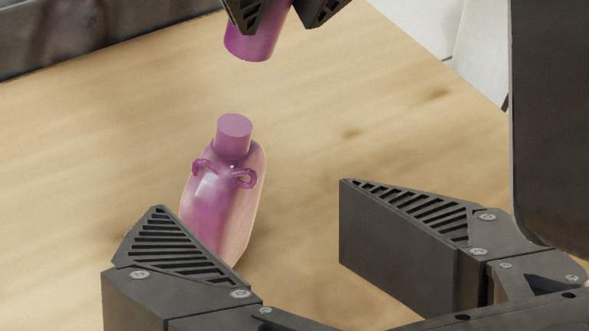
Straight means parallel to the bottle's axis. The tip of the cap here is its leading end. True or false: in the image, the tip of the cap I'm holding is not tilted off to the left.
False
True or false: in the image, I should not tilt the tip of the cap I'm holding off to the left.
True
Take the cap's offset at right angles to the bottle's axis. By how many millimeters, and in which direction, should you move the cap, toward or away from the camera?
1.6 mm away from the camera
